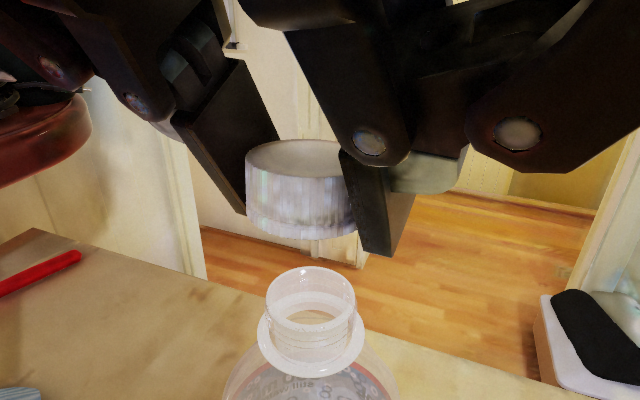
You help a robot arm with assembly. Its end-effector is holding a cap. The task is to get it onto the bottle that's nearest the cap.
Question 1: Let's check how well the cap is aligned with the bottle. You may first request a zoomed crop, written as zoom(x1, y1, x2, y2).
zoom(210, 120, 460, 370)
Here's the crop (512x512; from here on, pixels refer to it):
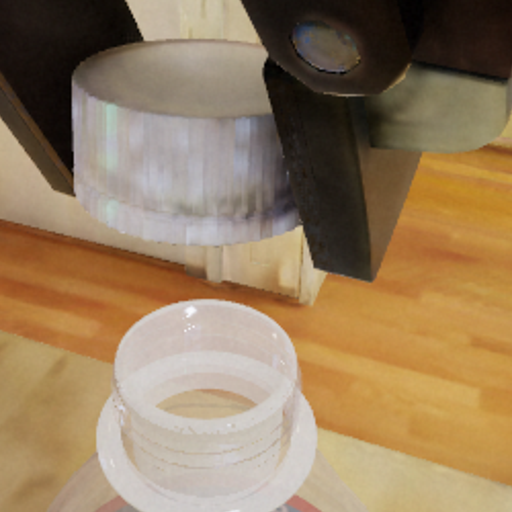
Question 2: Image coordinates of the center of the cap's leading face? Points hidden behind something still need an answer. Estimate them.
(200, 186)
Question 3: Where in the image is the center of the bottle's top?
(206, 356)
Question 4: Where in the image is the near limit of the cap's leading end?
(200, 249)
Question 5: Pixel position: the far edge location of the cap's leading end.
(200, 138)
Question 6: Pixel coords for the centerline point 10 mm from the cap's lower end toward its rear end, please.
(202, 108)
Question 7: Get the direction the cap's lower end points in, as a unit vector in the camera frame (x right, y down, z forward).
[-0.03, 0.91, 0.41]
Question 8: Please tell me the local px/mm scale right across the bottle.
7.3
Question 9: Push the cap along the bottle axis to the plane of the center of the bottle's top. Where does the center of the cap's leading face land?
(201, 352)
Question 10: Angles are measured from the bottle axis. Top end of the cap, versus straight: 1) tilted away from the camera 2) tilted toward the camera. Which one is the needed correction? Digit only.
2
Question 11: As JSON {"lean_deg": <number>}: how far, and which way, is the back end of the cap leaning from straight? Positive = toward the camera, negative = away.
{"lean_deg": -5}
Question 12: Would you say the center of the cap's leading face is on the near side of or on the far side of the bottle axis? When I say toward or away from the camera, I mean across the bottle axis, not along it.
far side
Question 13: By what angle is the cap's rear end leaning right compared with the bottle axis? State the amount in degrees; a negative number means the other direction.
1
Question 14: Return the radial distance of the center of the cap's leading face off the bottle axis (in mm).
1.1 mm
